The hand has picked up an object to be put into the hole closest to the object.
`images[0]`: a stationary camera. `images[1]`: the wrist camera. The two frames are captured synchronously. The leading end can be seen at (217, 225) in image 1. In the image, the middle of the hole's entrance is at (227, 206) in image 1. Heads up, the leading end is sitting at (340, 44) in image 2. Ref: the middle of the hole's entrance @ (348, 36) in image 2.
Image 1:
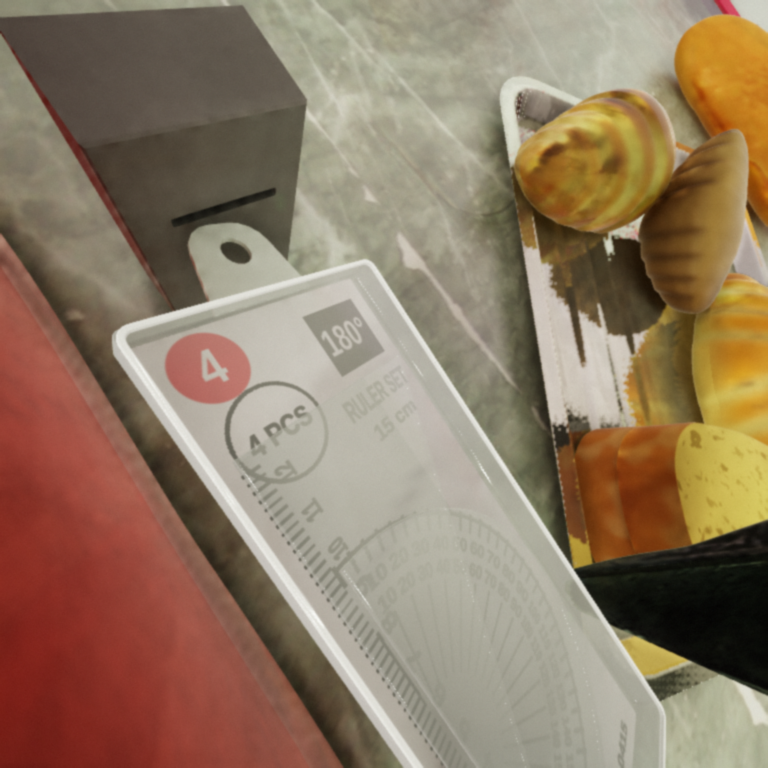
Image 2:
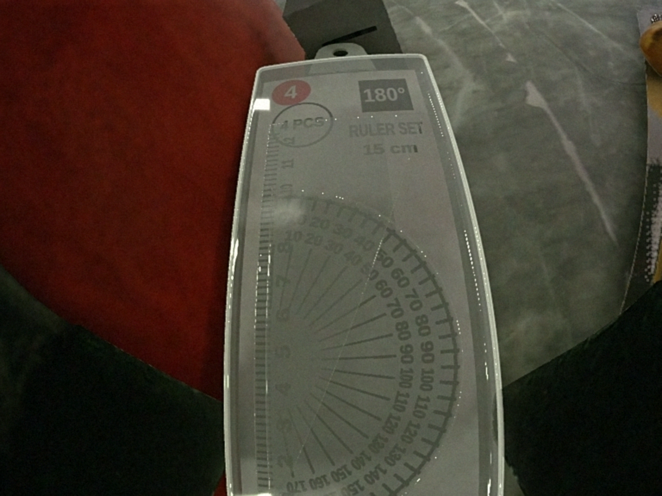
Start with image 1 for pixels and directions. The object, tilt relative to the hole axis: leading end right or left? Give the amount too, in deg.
Right, 1°
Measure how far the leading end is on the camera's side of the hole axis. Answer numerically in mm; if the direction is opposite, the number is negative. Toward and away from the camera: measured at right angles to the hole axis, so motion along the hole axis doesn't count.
0.9
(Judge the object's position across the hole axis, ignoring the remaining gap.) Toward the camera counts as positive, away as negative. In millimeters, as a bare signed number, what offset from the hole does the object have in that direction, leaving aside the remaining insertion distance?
0.9
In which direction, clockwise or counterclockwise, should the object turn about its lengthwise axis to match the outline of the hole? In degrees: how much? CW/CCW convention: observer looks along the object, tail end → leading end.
Counterclockwise, 18°
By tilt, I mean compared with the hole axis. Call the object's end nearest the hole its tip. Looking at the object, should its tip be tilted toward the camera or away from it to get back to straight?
away
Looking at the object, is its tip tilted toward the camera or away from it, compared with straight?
toward
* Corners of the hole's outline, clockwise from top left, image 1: (170, 219), (275, 187), (275, 195), (173, 227)
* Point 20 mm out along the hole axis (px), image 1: (272, 271)
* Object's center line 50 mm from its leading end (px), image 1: (329, 393)
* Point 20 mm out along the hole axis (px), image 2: (351, 58)
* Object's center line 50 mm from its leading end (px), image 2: (345, 117)
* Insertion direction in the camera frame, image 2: [-0.01, -0.91, 0.41]
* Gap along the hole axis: 3.5 mm
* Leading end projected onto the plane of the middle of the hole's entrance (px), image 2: (339, 40)
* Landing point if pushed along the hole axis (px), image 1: (209, 213)
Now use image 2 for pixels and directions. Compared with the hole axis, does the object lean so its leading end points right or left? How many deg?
0°
